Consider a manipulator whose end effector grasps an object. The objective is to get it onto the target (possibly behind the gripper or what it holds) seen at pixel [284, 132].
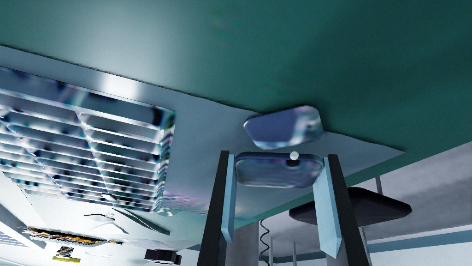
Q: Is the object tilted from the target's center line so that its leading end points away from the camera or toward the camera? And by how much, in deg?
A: toward, 1°
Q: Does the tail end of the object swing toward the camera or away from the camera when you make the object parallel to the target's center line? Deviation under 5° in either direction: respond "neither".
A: neither
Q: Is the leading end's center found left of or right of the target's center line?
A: left
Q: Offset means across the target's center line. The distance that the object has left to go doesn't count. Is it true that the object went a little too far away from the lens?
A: No
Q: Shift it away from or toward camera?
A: Away
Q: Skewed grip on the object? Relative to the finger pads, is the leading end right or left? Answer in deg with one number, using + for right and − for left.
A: 0
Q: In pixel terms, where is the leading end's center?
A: [276, 165]
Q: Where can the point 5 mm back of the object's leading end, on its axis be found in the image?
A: [276, 173]
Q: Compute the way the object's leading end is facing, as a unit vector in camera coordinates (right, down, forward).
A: [0.08, -0.82, 0.57]
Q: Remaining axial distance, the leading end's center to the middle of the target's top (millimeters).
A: 28.0 mm
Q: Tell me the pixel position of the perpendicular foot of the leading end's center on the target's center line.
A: [286, 171]
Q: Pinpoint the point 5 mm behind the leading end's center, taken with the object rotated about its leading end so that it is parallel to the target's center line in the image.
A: [276, 173]
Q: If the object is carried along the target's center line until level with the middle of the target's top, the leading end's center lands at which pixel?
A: [274, 125]
